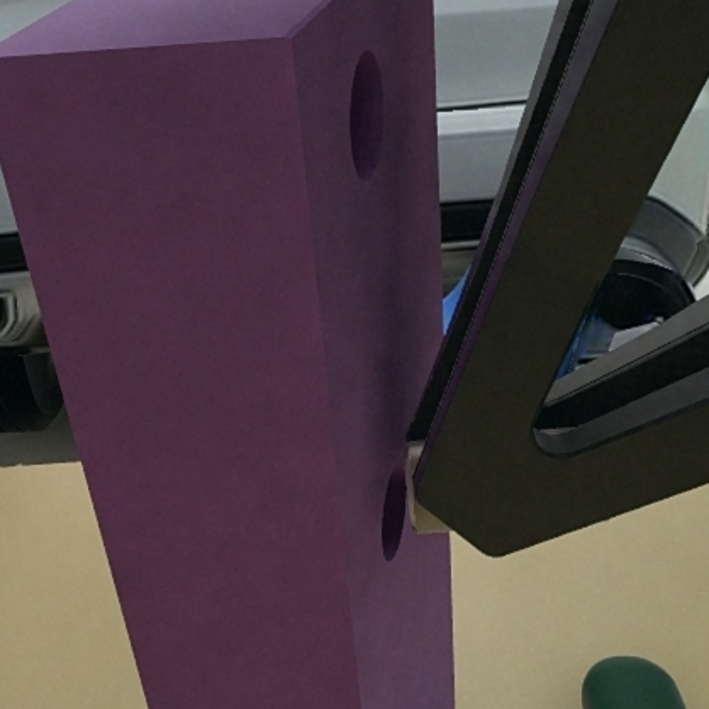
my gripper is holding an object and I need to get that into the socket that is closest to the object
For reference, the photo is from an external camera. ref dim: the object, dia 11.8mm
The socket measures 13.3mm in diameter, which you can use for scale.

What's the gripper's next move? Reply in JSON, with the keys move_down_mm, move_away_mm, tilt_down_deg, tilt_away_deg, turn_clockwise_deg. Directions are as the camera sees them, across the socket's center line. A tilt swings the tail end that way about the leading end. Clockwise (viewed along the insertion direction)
{"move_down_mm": 3.5, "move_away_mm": 6.8, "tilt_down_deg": 10, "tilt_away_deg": -10, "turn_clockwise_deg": 0}

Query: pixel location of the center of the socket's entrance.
[394, 513]

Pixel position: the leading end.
[409, 487]

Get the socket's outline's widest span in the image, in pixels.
99 px

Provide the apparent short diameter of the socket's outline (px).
22 px

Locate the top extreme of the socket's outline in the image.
[399, 464]

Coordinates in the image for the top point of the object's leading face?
[405, 441]

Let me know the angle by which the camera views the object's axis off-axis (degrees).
88°

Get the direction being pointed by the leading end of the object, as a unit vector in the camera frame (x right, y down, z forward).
[-0.97, 0.08, 0.24]

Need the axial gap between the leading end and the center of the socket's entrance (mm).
3.1 mm

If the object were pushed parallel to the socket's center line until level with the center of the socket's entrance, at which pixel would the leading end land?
[385, 485]
